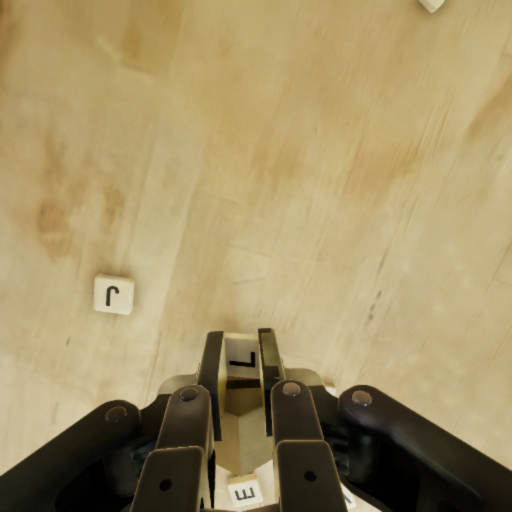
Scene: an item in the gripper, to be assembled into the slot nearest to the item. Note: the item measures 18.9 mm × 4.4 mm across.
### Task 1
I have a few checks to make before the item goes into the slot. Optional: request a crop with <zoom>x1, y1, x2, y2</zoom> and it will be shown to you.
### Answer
<zoom>190, 310, 290, 410</zoom>
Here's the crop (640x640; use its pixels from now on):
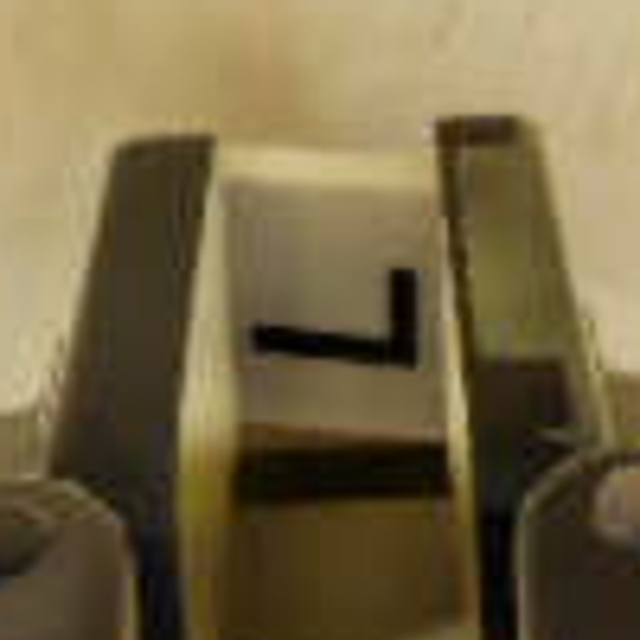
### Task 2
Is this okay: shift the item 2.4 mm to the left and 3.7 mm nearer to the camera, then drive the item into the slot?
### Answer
No. Turn the item 13° anticlockwise, as seen from its rear end. Then make that move, and slide it straight in.
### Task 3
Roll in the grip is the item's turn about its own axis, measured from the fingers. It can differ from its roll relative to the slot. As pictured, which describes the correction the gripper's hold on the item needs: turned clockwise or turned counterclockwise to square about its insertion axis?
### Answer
It needs to be turned counterclockwise.
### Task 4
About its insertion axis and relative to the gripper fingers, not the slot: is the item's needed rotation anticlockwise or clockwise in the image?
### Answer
anticlockwise
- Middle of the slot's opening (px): (319, 474)
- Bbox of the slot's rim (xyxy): [161, 441, 473, 510]
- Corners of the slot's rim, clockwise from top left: (170, 453), (469, 441), (473, 496), (161, 510)
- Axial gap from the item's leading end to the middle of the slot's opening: 1.5 mm
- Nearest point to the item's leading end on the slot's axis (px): (318, 455)
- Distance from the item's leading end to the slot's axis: 4.4 mm
